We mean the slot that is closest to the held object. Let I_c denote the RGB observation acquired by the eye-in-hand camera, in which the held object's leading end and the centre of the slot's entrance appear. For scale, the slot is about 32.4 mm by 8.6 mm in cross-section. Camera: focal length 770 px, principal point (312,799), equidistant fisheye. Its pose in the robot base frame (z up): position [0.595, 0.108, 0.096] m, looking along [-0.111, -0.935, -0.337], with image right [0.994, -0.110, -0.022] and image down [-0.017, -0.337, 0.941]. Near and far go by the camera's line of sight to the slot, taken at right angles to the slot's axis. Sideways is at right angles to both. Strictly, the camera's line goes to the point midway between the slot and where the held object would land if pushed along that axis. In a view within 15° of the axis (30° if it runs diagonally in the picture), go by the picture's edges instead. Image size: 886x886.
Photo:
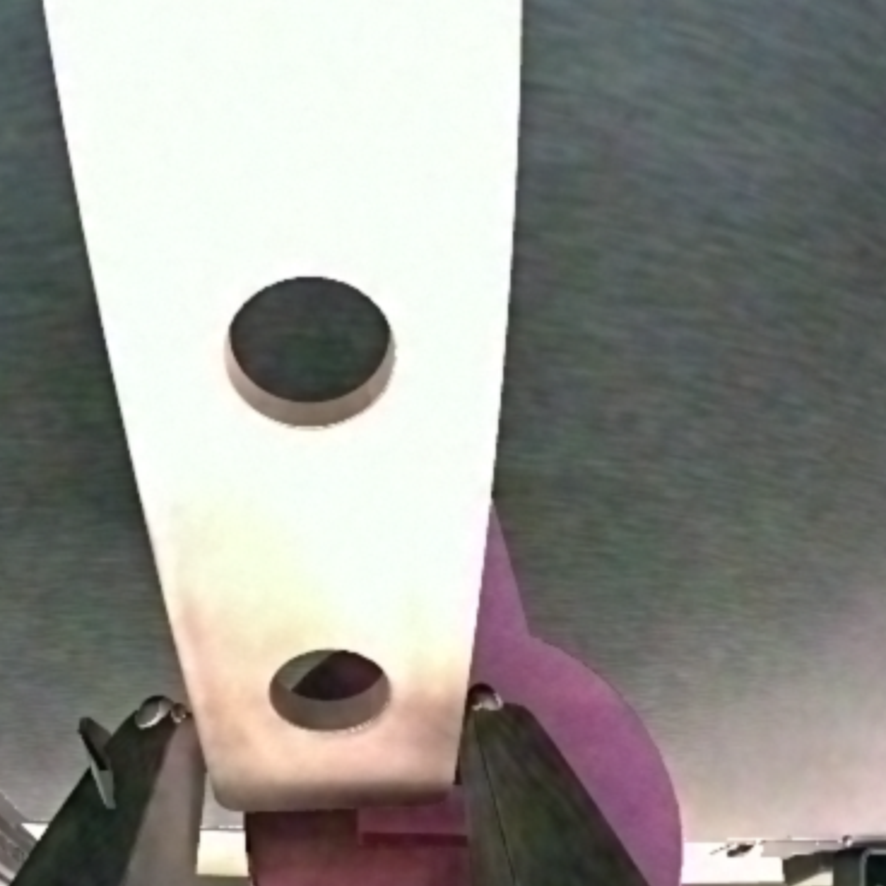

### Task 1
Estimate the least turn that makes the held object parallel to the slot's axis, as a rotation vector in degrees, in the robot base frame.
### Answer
[15, -2, -6]
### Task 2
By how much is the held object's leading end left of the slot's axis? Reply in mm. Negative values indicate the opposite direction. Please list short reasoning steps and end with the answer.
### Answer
Leading end at (334,793), slot at (479,816)
Gap along the axis ≈ 2.6 mm
Pushed straight in, it lands at (332,800)
Its miss has a component of 138.6 px left
Scale that way ≈ 7.66 px/mm
Offset = 138.6 / 7.66 = 18.1 mm
=> +18.1
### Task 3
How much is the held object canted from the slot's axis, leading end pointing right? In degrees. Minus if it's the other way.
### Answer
+12
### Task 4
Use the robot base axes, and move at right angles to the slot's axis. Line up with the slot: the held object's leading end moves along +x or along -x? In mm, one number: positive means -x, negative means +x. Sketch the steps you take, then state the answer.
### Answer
Move right ≈ 18.1 mm, along [0.89, -0.14, 0.44]
Move farther from the camera ≈ 7.3 mm, along [0.44, -0.07, -0.90]
x: 18.1 × 0.89 + 7.3 × 0.44 = 19.3 mm
=> -19.3
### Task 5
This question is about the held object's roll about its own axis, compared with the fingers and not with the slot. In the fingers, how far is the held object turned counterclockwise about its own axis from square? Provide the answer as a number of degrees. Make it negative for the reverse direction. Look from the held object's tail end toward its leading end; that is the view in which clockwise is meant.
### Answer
+2
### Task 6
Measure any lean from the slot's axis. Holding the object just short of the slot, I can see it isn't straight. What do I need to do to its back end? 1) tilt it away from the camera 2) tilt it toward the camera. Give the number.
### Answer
2
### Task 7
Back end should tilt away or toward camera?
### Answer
toward
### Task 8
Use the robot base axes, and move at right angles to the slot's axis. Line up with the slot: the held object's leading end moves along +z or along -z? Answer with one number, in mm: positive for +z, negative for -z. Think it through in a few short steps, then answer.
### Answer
Move right ≈ 18.1 mm, along [0.89, -0.14, 0.44]
Move farther from the camera ≈ 7.3 mm, along [0.44, -0.07, -0.90]
z: 18.1 × 0.44 + 7.3 × -0.9 = 1.4 mm
=> +1.4
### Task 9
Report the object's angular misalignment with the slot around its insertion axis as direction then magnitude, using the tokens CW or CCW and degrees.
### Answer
CCW 2
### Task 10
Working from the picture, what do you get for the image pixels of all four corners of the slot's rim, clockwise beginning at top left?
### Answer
(357,781), (589,790), (595,849), (357,844)
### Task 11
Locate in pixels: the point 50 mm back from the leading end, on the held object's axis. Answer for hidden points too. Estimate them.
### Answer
(312,427)
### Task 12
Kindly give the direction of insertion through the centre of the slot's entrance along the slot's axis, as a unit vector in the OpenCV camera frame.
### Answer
[-0.05, 0.34, 0.94]
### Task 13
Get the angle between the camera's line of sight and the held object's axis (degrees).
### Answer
36°
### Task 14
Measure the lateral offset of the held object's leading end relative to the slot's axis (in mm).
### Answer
19.5 mm
